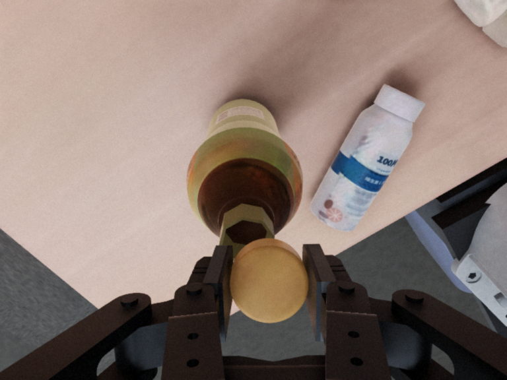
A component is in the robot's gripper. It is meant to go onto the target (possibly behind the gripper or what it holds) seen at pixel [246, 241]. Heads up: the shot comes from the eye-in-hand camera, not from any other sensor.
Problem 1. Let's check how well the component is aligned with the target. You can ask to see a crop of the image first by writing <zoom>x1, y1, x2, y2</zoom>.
<zoom>210, 190, 360, 340</zoom>
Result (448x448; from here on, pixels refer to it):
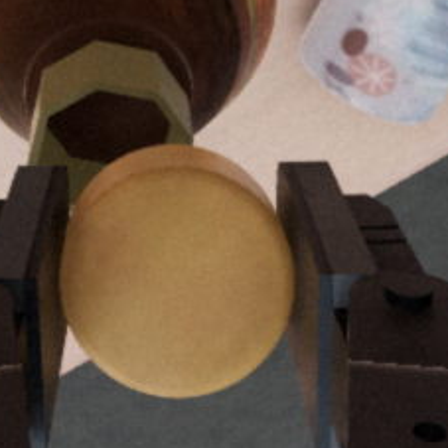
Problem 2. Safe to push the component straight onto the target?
Not yet. Tilt the component's back end 23 deg away from the camera, pivoting on its leading end. Move the component 8 mm left and 6 mm towards the camera. Then push it straight on.
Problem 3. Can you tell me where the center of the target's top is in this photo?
(110, 153)
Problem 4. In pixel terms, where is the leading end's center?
(173, 250)
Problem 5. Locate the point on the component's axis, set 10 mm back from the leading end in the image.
(175, 271)
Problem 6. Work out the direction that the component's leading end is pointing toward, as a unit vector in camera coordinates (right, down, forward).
[0.02, -0.06, 1.00]
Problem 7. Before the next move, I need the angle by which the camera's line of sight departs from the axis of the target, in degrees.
34
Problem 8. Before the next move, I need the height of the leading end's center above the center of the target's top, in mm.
16
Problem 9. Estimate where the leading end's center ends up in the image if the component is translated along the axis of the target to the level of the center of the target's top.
(166, 184)
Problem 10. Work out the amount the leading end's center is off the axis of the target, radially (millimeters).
11
